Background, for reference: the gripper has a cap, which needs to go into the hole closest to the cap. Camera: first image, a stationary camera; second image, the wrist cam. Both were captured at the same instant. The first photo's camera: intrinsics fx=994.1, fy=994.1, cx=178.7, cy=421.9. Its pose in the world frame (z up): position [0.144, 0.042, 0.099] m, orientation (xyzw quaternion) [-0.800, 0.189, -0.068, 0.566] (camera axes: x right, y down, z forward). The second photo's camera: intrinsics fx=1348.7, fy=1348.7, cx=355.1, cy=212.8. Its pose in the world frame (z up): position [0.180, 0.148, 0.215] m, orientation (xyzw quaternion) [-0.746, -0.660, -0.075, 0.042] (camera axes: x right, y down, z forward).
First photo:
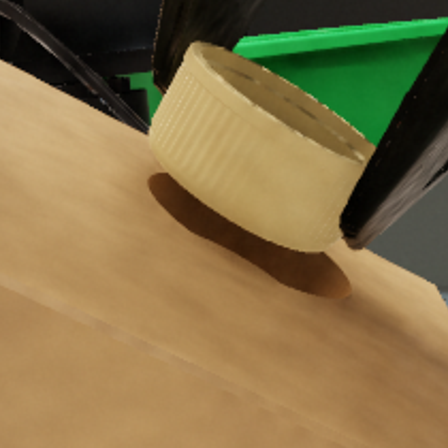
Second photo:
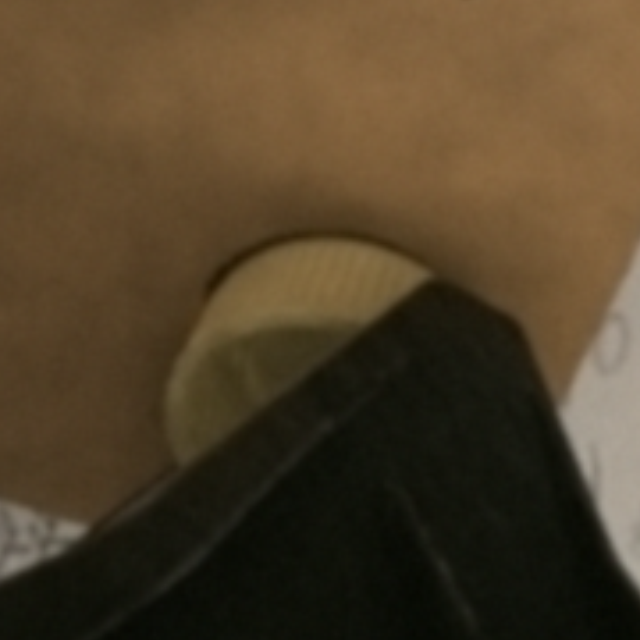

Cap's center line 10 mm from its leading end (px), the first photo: (278, 128)
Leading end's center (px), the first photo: (238, 192)
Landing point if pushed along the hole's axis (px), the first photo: (224, 218)
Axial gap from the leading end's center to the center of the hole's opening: 4 mm
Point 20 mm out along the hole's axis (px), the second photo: (305, 486)
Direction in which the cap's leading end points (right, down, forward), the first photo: [-0.49, 0.74, 0.46]
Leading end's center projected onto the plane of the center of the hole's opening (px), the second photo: (351, 329)
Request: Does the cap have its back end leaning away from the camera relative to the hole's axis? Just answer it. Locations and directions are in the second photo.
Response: Yes
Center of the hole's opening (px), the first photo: (251, 233)
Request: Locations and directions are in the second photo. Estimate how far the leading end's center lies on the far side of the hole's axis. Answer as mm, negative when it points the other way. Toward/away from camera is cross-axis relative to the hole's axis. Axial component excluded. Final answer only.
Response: -4
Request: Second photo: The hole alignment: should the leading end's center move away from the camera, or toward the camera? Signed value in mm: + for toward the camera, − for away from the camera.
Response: -4
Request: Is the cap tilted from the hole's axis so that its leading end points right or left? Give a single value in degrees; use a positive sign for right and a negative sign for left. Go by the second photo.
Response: 2.9
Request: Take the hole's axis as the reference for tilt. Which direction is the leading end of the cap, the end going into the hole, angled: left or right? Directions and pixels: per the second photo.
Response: right
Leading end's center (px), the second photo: (346, 352)
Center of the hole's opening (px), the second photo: (335, 357)
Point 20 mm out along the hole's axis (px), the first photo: (326, 100)
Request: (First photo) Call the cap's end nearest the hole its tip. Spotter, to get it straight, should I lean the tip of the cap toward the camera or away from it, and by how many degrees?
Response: Toward the camera, 2.2°
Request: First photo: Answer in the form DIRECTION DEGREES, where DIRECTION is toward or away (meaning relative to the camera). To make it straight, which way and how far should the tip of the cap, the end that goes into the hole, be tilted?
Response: toward 2.2
